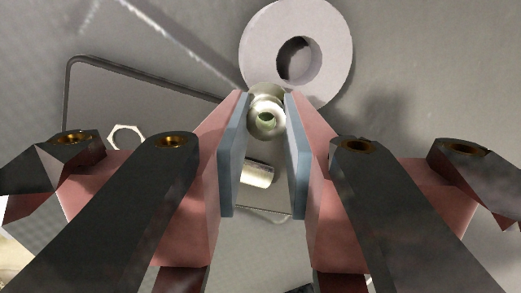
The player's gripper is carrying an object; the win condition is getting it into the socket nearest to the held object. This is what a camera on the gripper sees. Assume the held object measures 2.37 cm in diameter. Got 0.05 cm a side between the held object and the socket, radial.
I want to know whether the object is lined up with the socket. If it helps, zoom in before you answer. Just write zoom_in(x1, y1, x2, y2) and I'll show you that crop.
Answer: zoom_in(170, 0, 400, 230)
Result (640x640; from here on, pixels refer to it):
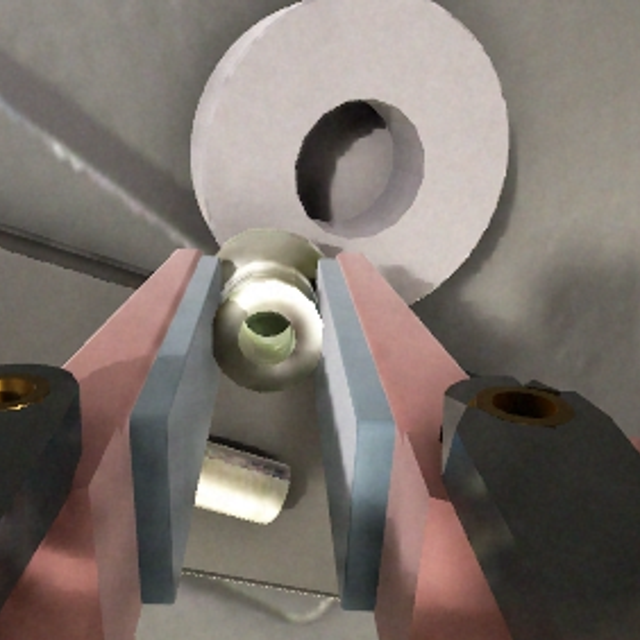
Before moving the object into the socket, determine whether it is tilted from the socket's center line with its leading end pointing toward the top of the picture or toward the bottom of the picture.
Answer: Down
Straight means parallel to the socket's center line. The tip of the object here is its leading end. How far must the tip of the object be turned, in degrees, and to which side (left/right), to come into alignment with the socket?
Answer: 11 degrees, left
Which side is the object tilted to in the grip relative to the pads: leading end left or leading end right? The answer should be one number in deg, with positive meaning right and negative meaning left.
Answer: 0
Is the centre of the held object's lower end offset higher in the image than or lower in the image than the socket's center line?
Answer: Lower
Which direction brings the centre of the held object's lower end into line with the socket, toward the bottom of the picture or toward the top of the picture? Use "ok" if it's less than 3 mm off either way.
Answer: Up
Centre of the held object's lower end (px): (268, 296)
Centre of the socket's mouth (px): (360, 171)
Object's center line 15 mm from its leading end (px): (268, 316)
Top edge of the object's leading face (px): (269, 226)
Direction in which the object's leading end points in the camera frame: [0.03, -0.36, 0.93]
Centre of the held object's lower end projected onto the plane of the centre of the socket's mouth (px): (255, 275)
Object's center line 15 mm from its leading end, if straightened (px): (287, 324)
